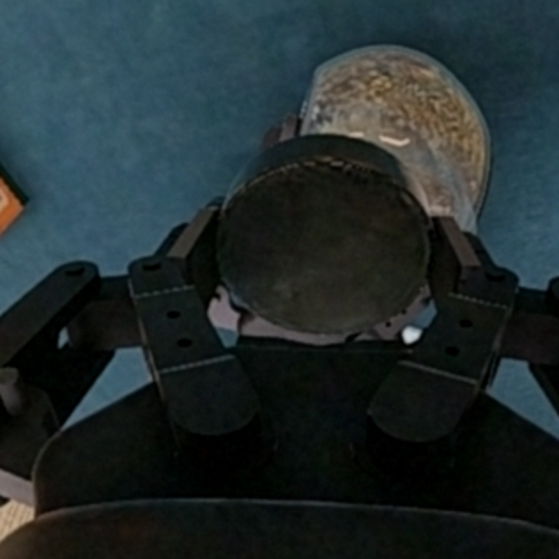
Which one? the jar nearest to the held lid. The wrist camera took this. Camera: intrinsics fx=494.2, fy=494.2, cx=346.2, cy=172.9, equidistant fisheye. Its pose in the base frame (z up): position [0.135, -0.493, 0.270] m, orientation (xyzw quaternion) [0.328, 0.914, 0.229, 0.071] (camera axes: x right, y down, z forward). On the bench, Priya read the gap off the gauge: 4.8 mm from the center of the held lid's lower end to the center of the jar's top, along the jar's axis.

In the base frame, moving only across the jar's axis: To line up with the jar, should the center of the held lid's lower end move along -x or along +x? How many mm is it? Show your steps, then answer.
Move right ≈ 20.0 mm, along [-0.82, 0.58, 0.00]
Move to the far side ≈ 11.0 mm, along [0.58, 0.82, 0.00]
x: 20.0 × -0.82 + 11.0 × 0.58 = -10.0 mm
Answer: -x, 10.0 mm
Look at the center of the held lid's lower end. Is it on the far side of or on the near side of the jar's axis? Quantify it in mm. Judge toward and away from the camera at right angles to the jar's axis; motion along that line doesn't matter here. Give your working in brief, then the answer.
Leading end at x=326, y=226, jar at x=389, y=241
Gap along the axis ≈ 4.8 mm
Pushed straight on, it lands at x=326, y=218
Its miss has a component of 27.5 px to the near side
Scale that way ≈ 2.5 px/mm
Offset = 27.5 / 2.5 = 11.0 mm
Answer: Near side, 11.0 mm
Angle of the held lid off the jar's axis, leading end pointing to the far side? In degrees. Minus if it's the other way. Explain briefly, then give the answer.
Leading end at x=326, y=226
10 mm back along its center line: x=325, y=245
If it were straight, that would be at x=325, y=245
The difference has a component of 0.2 px to the far side
At about 2.7 px/mm, that's 0.2 / 2.7 = 0.1 mm
Its back end leans asin(0.1 / 10) = 1° that way, so its leading end points to the near side
Answer: -1
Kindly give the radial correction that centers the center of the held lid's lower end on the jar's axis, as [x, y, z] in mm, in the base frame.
[-10.1, 20.5, 0.0]
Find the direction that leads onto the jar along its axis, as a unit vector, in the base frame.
[0.00, 0.00, -1.00]
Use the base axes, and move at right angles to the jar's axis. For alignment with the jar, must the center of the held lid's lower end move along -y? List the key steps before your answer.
Move right ≈ 20.0 mm, along [-0.82, 0.58, 0.00]
Move to the far side ≈ 11.0 mm, along [0.58, 0.82, 0.00]
y: 20.0 × 0.58 + 11.0 × 0.82 = 20.6 mm
Answer: No
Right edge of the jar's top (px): x=476, y=234
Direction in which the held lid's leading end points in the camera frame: [-0.01, -0.47, 0.88]
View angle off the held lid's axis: 34°
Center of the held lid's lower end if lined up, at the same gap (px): x=390, y=250
